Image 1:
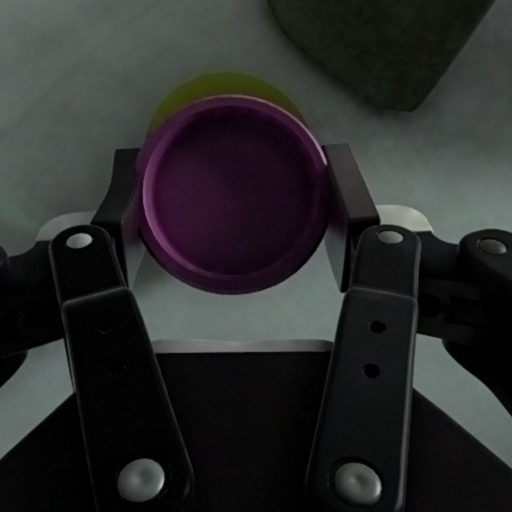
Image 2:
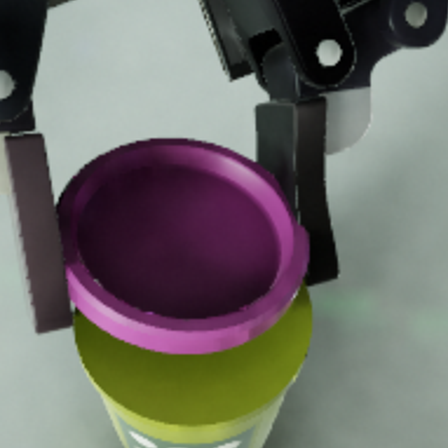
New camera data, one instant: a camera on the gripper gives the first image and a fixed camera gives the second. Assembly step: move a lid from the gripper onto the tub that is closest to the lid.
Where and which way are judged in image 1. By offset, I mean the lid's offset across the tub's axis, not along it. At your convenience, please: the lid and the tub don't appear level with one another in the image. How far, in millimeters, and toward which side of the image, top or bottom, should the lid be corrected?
Toward the top, 12.3 mm
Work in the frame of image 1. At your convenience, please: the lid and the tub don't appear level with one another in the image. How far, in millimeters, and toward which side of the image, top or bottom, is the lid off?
Toward the bottom, 12.3 mm
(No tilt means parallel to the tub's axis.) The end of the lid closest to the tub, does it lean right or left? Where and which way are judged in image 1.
It leans right.
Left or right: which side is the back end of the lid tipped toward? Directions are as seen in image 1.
Left
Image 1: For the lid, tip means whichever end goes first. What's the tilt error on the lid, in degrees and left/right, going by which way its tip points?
10° right
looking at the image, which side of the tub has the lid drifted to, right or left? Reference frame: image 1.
left
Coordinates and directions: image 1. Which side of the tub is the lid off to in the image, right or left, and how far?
Left, 0.9 mm
